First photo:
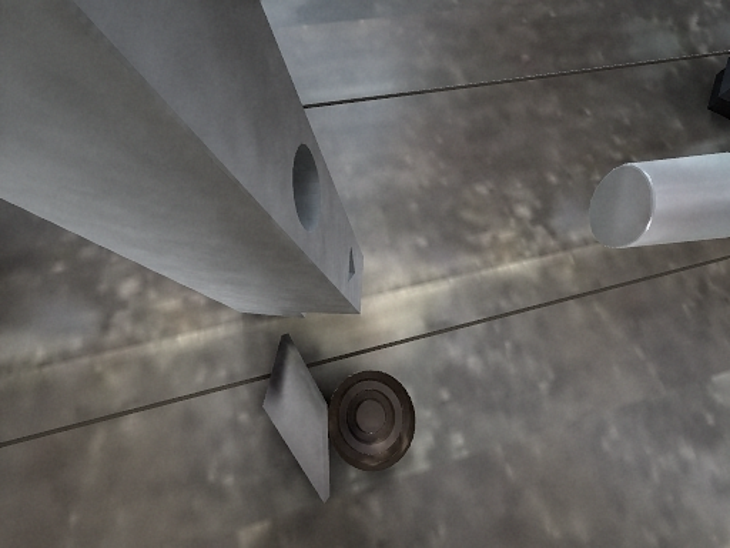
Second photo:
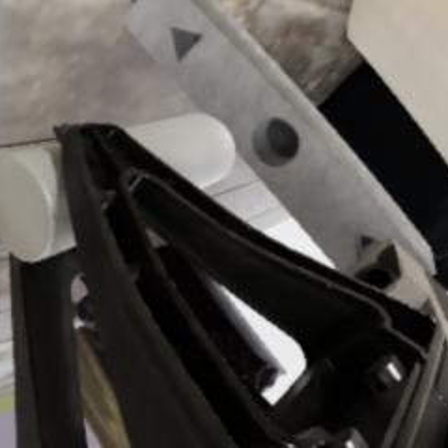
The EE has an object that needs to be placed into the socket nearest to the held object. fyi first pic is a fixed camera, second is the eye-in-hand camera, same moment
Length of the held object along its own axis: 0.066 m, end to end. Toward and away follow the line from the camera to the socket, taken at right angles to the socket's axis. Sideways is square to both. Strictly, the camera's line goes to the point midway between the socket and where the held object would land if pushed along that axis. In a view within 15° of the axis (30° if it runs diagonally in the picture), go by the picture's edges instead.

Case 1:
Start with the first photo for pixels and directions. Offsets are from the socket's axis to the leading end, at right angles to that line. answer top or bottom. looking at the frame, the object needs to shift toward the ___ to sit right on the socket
top

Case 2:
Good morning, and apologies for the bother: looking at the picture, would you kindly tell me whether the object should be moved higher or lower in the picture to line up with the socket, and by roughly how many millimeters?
Higher, by 5.6 mm

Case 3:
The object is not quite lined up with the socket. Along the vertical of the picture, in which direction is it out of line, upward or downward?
Downward

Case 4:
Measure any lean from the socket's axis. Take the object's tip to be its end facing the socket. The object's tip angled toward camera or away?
toward

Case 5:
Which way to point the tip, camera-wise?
Away from the camera.

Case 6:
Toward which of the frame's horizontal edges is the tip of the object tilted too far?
Toward the bottom edge

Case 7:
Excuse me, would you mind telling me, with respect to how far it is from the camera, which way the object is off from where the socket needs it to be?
Too far from the camera

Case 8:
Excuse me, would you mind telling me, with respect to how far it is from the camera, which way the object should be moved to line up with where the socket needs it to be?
Nearer the camera

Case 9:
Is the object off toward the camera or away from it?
away
